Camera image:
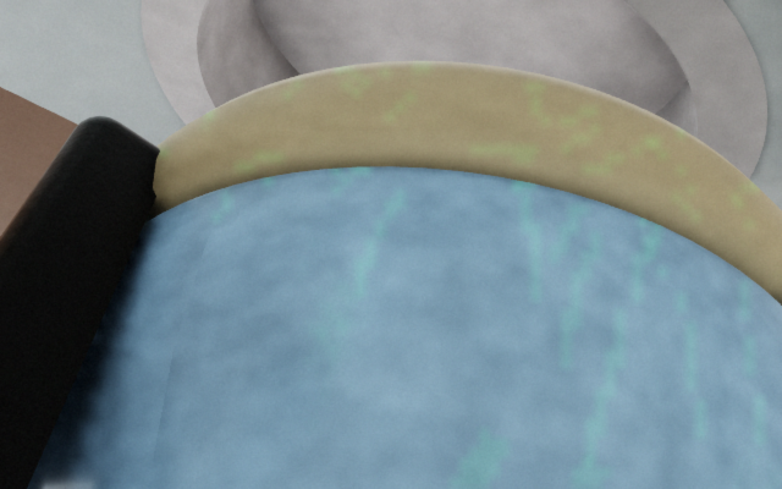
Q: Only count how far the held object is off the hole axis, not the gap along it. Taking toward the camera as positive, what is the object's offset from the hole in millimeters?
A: 17.9 mm
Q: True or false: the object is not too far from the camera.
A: True
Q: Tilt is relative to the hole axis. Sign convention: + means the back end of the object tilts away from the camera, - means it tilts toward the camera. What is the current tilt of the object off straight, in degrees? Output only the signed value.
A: -16
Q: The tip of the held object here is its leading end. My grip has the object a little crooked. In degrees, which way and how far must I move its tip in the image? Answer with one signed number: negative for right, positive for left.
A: -4°
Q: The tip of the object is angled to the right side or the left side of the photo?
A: It is angled to the left side.
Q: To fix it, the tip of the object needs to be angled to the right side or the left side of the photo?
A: It needs to be angled to the right side.
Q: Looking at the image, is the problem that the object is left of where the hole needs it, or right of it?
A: It's right of it.
